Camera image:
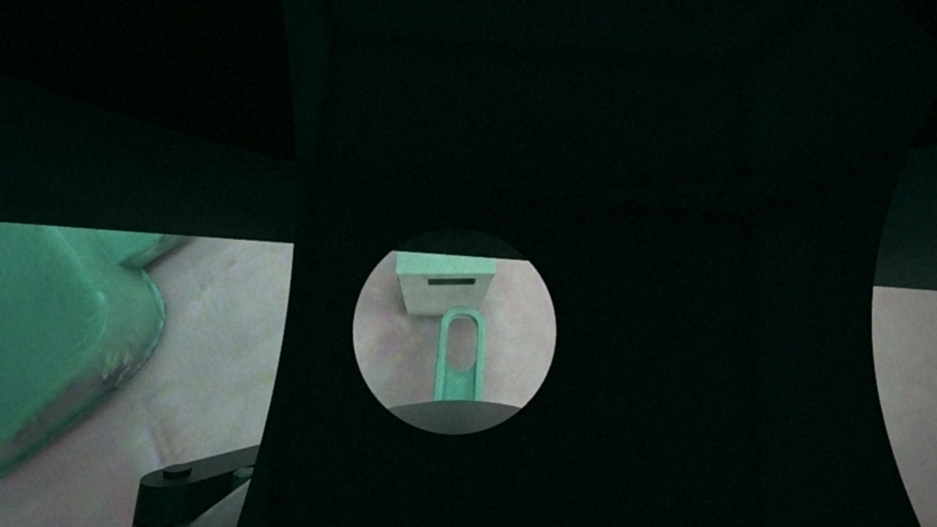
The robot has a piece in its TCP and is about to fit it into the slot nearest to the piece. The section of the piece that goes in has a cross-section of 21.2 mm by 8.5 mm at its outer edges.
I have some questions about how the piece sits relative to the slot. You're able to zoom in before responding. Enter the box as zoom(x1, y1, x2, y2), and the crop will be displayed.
zoom(340, 250, 550, 460)
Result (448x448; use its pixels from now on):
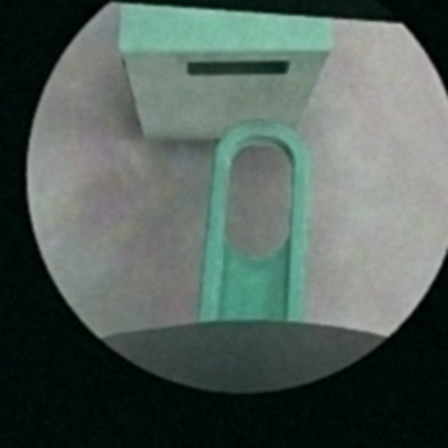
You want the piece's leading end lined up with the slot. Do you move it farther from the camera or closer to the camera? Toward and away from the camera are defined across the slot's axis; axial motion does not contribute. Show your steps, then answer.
Leading end at [263, 123], slot at [238, 68]
Gap along the axis ≈ 10.1 mm
Pushed straight in, it lands at [262, 80]
Its miss has a component of 12.4 px farther from the camera
Scale that way ≈ 1.38 px/mm
Offset = 12.4 / 1.38 = 9.0 mm
Answer: closer
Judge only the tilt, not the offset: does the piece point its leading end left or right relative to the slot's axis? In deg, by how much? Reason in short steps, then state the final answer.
Leading end at [263, 123]
30 mm back along its center line: [253, 262]
If it were straight, that would be at [268, 262]
The difference has a component of 14.3 px left
At about 4.78 px/mm, that's 14.3 / 4.78 = 3.0 mm
Its rear end leans asin(3.0 / 30) = 6° that way, so its leading end points right
Answer: right, 6°
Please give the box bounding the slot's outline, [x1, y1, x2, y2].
[186, 60, 291, 75]
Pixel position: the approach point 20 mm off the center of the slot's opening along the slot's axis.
[240, 159]
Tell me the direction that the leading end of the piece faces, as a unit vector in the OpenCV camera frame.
[0.06, -0.93, 0.35]
